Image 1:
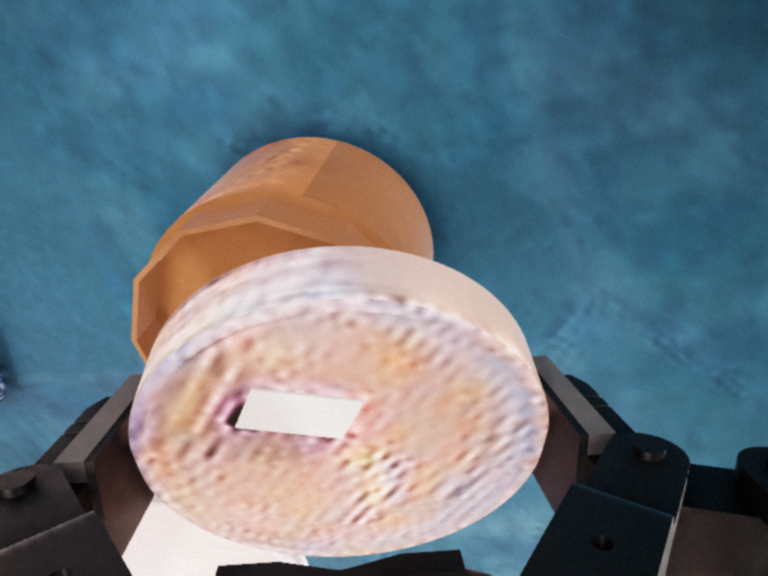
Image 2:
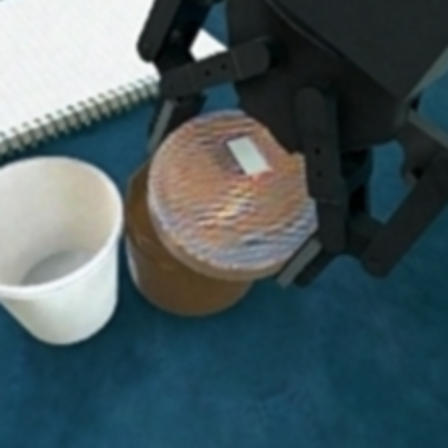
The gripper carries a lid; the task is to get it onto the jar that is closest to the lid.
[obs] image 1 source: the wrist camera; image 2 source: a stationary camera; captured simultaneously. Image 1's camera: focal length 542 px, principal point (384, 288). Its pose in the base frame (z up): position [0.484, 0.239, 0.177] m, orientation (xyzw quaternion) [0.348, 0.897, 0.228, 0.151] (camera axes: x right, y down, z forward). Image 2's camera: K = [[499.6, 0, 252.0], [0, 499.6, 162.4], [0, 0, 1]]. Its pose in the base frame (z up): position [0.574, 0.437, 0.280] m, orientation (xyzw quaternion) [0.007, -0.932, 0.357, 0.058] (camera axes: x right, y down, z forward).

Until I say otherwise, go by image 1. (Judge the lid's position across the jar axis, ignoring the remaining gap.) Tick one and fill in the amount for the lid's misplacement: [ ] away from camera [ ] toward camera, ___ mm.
Toward camera, 10.2 mm
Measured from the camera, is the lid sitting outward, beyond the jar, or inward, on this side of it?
Inward
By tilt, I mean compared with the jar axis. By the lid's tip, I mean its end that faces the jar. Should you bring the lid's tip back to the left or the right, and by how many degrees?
The right, 12°
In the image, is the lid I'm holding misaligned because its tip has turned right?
No
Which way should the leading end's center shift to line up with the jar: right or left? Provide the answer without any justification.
left
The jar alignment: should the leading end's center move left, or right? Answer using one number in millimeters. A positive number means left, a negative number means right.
+20.3
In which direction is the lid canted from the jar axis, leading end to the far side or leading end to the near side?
near side
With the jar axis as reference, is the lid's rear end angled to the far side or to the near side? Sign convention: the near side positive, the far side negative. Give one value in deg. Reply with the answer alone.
-3
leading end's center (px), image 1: (344, 400)
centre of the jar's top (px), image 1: (272, 352)
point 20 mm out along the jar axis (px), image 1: (247, 405)
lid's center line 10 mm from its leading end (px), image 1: (344, 437)
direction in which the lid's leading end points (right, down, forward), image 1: [-0.07, -0.61, 0.79]
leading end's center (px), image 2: (235, 196)
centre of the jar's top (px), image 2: (198, 196)
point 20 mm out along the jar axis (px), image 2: (199, 172)
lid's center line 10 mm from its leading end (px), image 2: (238, 187)
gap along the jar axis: 18.9 mm
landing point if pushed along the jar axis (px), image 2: (232, 219)
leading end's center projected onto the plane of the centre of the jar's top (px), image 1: (357, 349)
